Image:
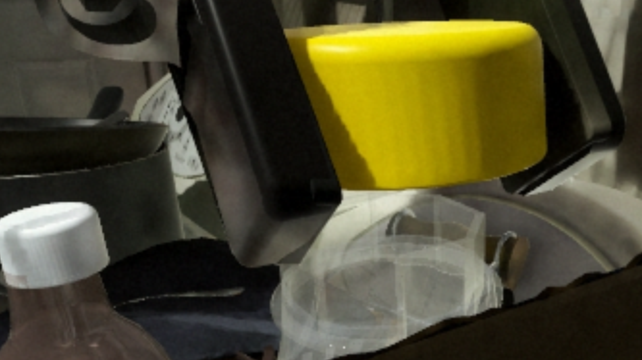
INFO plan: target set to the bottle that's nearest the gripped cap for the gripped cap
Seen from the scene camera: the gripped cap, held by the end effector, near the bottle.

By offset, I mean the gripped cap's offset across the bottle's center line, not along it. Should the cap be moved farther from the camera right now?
Yes

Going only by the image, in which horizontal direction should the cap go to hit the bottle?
Leftward

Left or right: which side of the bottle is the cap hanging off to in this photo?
right

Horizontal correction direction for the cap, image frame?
left

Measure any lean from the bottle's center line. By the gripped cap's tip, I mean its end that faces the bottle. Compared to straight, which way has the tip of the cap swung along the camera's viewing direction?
Toward the camera

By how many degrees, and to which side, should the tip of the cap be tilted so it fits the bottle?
2.2° to the left

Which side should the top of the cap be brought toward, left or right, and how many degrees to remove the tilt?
Right, 2.2°
